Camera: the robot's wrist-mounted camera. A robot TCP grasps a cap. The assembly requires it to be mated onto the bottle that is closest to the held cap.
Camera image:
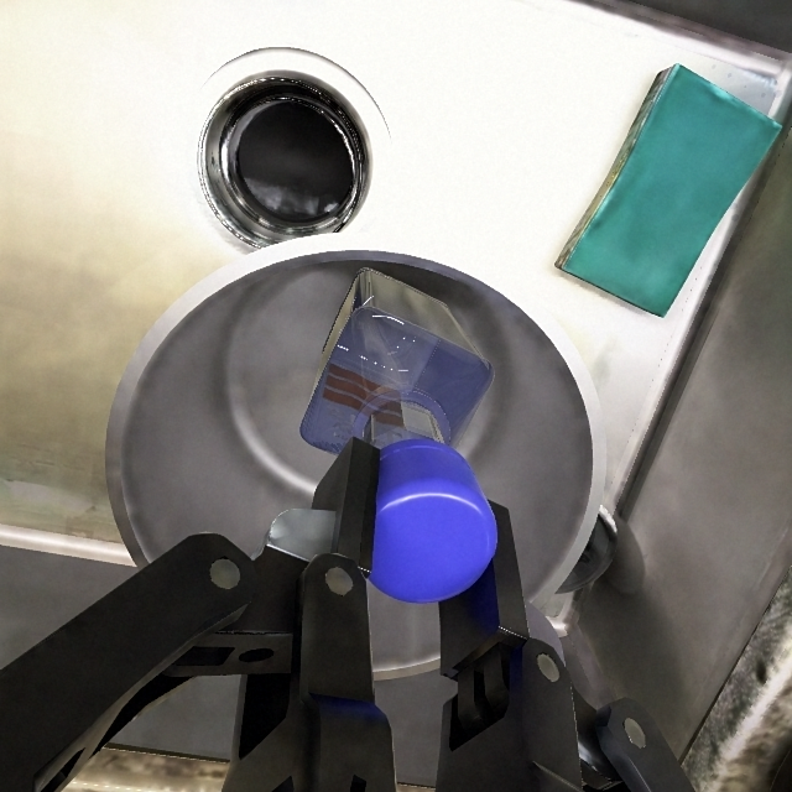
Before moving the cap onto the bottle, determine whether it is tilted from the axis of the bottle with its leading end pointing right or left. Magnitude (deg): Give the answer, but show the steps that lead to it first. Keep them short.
Leading end at (414, 497)
20 mm back along its center line: (427, 543)
If it were straight, that would be at (421, 544)
The difference has a component of 6.1 px right
At about 4.65 px/mm, that's 6.1 / 4.65 = 1.3 mm
Its tail end leans asin(1.3 / 20) = 4° that way, so its leading end points left
Final answer: 4° left

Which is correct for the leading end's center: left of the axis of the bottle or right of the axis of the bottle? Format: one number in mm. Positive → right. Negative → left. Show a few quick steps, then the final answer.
Leading end at (414, 497), bottle at (405, 466)
Gap along the axis ≈ 22.9 mm
Pushed straight on, it lands at (407, 456)
Its miss has a component of 3.6 px right
Scale that way ≈ 3.47 px/mm
Offset = 3.6 / 3.47 = 1.0 mm
Final answer: 1.0

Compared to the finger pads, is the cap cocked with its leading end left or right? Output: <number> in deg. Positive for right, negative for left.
-1

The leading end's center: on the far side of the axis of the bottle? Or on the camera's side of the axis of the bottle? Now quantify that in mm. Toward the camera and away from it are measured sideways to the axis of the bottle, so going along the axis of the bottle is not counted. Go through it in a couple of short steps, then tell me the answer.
Leading end at (414, 497), bottle at (405, 466)
Gap along the axis ≈ 22.9 mm
Pushed straight on, it lands at (407, 456)
Its miss has a component of 9.2 px towards the camera
Scale that way ≈ 3.13 px/mm
Offset = 9.2 / 3.13 = 2.9 mm
Final answer: 2.9 mm to the camera's side
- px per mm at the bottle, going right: 3.5
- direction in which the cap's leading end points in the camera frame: [-0.11, -0.32, 0.94]
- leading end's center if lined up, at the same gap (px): (411, 508)
